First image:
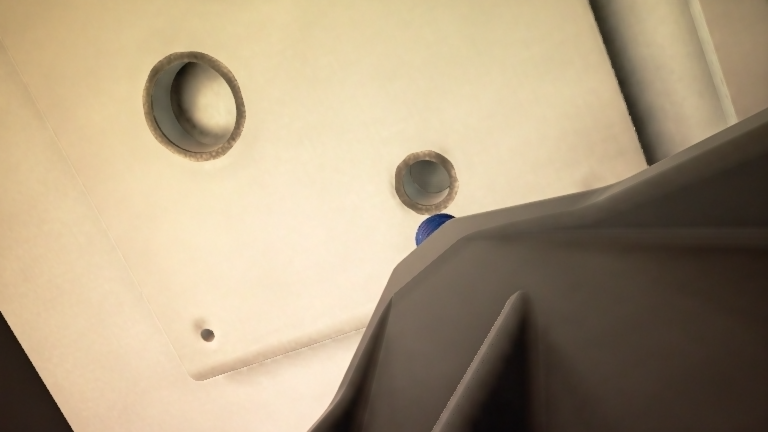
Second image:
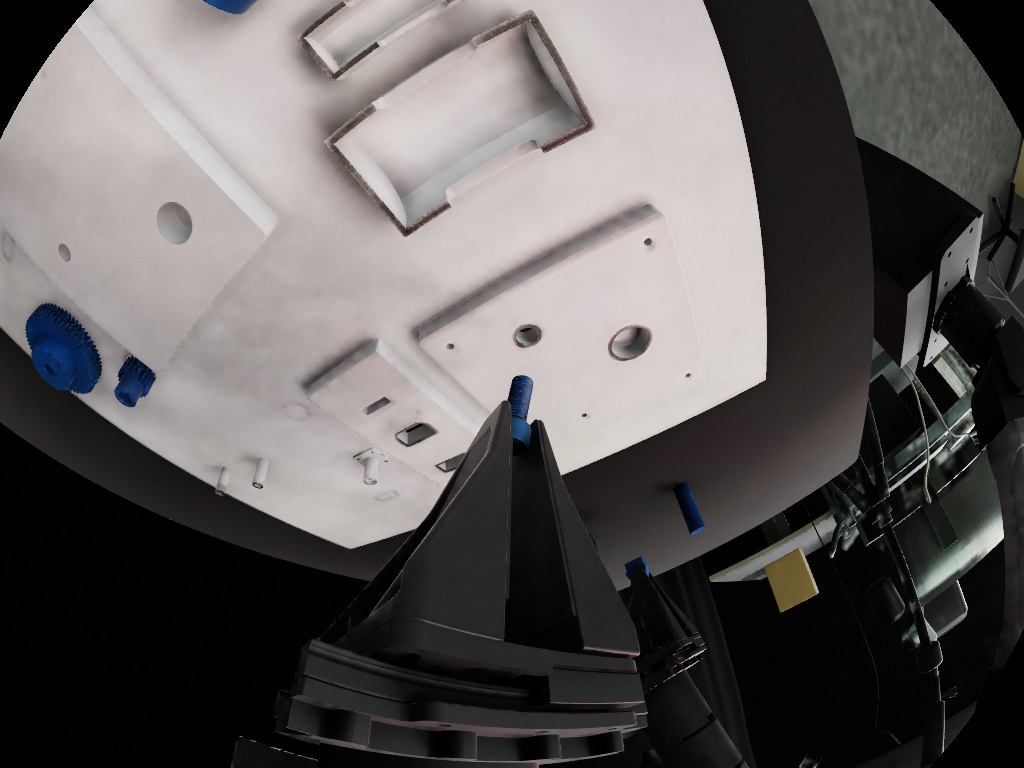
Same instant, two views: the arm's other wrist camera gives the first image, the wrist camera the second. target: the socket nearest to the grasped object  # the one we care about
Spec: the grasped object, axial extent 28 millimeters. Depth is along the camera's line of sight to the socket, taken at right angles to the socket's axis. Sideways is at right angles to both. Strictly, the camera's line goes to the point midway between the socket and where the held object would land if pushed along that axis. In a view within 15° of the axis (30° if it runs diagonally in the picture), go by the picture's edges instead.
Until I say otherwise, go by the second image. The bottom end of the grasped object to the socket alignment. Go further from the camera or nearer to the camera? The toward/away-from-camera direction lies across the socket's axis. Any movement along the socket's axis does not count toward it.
further
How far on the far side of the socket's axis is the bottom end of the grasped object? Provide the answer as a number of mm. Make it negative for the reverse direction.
-2
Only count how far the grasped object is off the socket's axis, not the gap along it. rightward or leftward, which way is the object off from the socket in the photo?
leftward
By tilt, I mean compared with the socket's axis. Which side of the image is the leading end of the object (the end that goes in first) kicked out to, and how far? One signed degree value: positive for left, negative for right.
-19°
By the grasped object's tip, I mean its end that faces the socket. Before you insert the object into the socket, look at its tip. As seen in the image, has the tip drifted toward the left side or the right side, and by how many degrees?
The right side, 19 degrees
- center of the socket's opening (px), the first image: (426, 183)
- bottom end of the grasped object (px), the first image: (439, 236)
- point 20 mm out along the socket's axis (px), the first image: (409, 215)
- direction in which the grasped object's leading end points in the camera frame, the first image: [-0.12, -0.29, 0.95]
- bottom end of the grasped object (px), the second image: (522, 382)
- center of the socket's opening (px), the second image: (527, 336)
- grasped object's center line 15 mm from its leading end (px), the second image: (515, 414)
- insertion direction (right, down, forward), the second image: [-0.14, -0.72, 0.68]
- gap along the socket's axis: 26 mm
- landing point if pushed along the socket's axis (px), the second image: (512, 336)
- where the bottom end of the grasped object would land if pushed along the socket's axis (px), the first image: (456, 189)
